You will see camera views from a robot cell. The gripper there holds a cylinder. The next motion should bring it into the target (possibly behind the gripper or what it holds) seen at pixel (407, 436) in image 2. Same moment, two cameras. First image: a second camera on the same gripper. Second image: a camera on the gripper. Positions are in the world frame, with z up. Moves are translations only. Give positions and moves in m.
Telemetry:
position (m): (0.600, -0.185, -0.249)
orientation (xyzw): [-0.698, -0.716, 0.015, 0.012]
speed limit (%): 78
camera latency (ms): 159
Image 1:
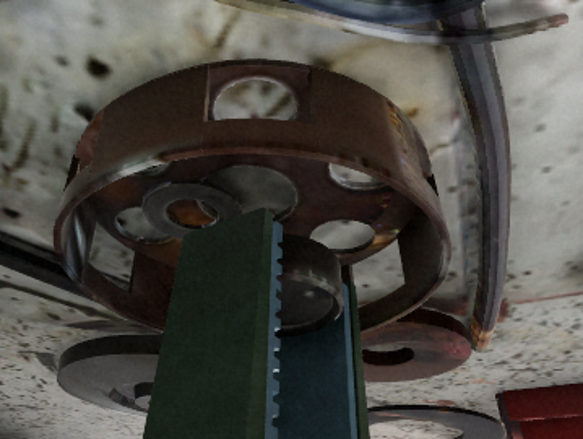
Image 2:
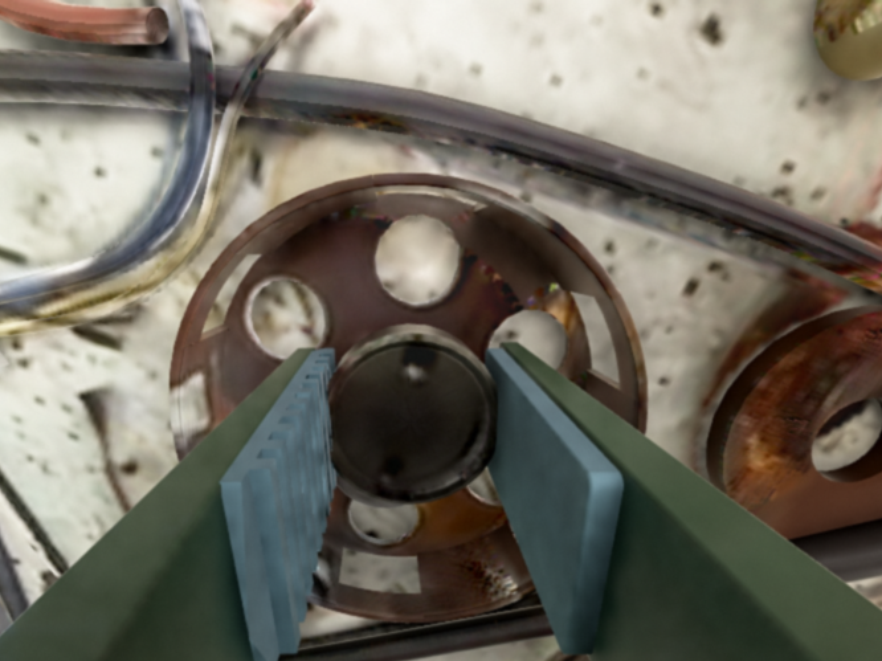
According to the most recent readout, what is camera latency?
159 ms
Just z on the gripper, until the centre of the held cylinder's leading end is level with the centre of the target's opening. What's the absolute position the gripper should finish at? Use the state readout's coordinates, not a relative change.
(0.600, -0.185, -0.250)
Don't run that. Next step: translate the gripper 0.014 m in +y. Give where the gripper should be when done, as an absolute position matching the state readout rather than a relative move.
(0.600, -0.171, -0.249)
